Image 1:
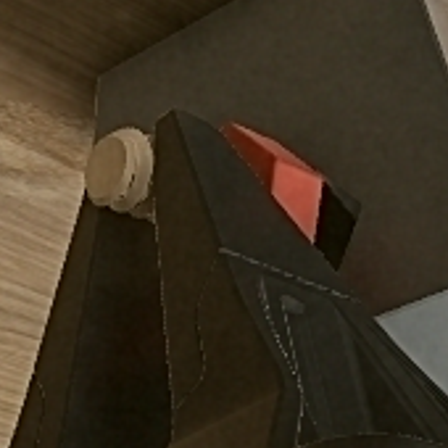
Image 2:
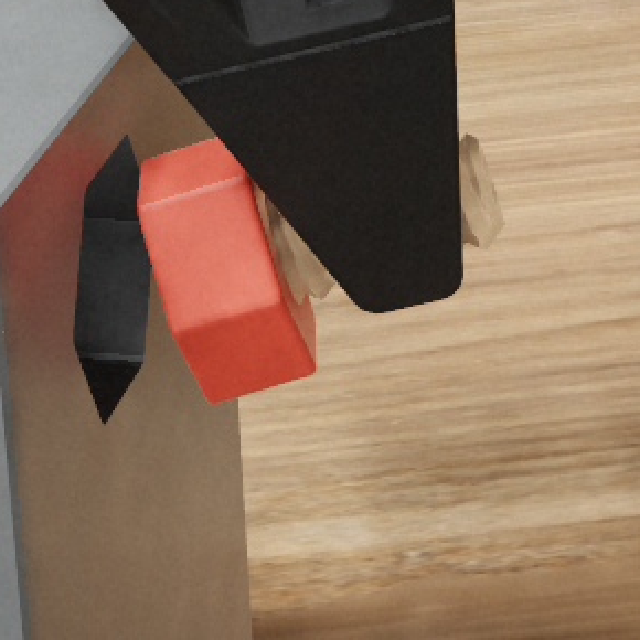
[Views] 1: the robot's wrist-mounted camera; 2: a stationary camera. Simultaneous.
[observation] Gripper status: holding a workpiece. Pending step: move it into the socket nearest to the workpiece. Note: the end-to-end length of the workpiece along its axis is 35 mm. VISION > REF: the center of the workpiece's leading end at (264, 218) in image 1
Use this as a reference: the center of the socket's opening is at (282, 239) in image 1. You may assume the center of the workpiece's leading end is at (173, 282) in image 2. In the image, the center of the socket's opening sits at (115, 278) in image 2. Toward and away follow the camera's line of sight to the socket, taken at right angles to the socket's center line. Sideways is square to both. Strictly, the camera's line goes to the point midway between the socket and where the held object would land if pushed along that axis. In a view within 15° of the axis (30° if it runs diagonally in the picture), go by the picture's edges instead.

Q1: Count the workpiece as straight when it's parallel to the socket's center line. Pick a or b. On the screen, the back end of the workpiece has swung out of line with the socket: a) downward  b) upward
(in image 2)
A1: b

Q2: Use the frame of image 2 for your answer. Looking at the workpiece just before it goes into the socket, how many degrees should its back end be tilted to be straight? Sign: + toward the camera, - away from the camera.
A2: +6°

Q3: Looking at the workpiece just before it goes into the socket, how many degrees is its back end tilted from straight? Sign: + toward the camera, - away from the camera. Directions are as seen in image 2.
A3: -6°
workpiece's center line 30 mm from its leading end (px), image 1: (132, 172)
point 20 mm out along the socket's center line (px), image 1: (222, 172)
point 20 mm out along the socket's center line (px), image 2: (298, 289)
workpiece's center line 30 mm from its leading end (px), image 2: (444, 200)
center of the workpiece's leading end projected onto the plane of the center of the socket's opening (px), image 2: (115, 279)
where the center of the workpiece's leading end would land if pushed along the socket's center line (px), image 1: (282, 238)
